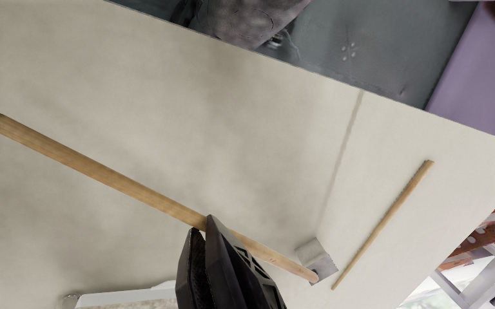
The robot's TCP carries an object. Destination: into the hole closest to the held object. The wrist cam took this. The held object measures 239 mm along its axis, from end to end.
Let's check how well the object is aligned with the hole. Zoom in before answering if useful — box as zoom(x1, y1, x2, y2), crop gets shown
zoom(270, 209, 370, 309)
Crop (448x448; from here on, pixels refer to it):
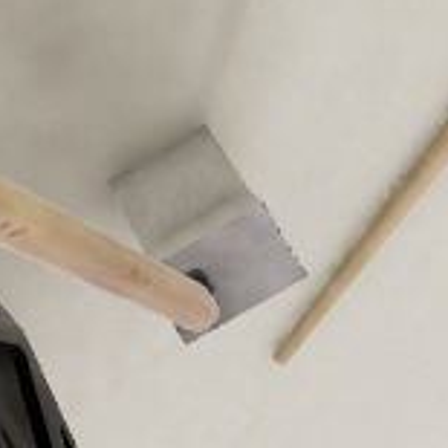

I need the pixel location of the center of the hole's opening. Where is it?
(194, 292)

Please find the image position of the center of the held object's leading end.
(201, 309)

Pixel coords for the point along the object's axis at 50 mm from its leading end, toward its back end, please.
(102, 261)

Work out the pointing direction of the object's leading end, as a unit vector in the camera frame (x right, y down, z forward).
[0.54, 0.52, 0.67]

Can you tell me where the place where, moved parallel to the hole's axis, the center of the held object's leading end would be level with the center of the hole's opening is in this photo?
(197, 295)

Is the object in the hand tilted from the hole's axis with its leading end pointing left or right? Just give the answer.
Right

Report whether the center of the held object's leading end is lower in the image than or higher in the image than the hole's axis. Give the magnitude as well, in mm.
Lower, 0.5 mm

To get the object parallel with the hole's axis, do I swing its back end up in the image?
No

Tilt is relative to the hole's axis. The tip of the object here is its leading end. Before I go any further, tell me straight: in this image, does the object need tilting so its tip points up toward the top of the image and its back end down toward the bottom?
Yes
